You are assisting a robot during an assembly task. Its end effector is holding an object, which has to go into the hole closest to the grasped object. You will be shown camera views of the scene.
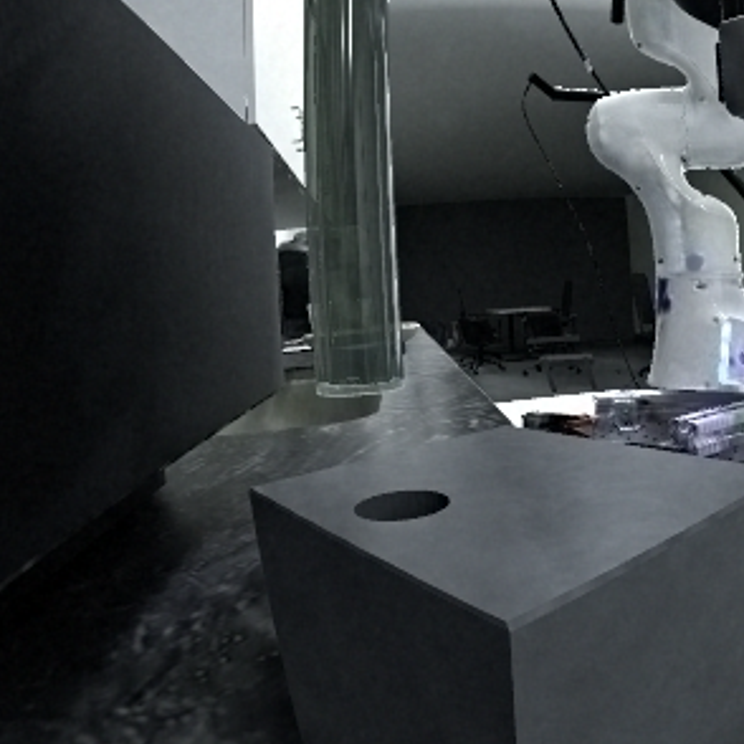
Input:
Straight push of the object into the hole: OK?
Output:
No. Move the object 3.3 mm right and 7.3 mm to the far side. Then push it straight in.
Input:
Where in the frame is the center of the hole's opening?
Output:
[401, 504]
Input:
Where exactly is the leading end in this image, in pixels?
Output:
[360, 389]
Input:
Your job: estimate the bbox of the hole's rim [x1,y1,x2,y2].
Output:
[353, 490, 449, 521]
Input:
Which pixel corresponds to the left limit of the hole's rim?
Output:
[353, 510]
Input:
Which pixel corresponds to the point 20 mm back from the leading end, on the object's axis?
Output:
[350, 207]
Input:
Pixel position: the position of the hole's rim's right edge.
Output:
[449, 499]
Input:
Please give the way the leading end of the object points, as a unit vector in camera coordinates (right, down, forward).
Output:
[0.05, 0.98, 0.20]
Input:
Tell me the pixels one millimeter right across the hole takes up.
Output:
7.9
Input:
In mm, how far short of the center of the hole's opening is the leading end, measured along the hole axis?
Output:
15.9 mm
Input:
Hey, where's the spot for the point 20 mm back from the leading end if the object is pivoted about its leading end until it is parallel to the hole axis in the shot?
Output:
[344, 207]
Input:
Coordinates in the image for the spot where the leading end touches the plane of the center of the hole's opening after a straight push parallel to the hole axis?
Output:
[376, 527]
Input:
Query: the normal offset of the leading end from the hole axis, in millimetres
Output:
8.1 mm
